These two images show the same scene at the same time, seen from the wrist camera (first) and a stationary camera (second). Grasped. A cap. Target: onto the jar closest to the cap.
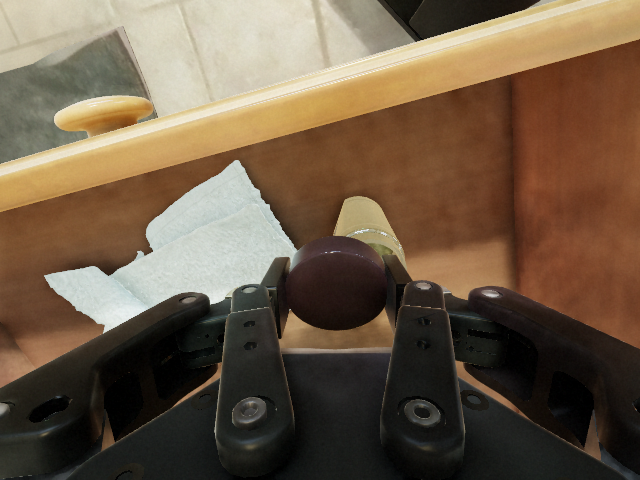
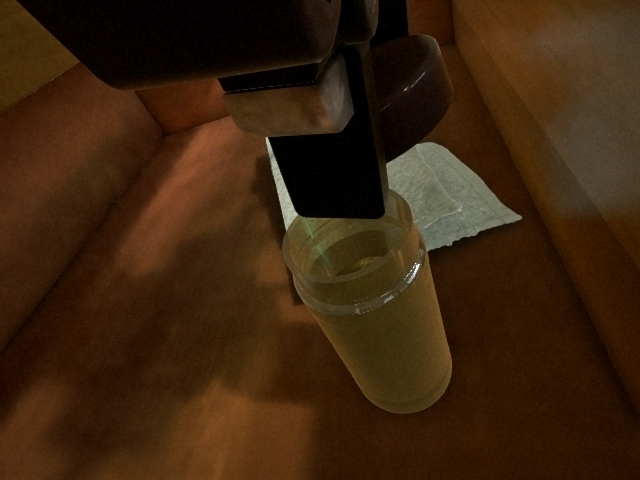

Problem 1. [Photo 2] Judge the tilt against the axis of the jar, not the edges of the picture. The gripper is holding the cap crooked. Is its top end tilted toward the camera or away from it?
away

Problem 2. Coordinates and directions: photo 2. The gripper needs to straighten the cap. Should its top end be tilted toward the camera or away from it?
toward
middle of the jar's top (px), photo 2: (343,228)
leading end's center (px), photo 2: (369,127)

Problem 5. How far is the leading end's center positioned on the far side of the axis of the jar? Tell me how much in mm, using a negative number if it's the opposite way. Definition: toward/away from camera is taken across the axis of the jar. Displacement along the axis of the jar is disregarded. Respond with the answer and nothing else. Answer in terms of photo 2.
11.9

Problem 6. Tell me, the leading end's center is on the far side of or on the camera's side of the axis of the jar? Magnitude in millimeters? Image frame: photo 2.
11.9 mm to the far side
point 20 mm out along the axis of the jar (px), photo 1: (373,293)

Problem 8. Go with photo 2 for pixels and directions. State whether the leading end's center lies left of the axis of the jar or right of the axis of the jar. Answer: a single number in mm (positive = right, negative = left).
15.4

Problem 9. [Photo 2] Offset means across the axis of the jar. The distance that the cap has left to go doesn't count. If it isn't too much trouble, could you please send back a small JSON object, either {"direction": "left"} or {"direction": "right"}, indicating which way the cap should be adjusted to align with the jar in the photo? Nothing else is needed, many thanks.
{"direction": "left"}
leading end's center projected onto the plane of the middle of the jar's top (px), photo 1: (336,258)
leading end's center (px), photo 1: (336,277)
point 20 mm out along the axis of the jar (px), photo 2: (320,171)
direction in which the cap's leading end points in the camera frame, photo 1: [0.03, -0.53, 0.85]
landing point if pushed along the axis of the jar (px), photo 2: (385,187)
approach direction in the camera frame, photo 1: [0.05, -0.36, 0.93]
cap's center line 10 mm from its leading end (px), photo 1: (336,292)
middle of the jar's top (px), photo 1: (369,273)

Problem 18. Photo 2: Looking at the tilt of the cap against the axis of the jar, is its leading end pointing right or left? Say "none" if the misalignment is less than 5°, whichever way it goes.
right

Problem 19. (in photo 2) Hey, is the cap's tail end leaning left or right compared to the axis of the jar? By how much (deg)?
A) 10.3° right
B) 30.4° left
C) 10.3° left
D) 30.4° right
C
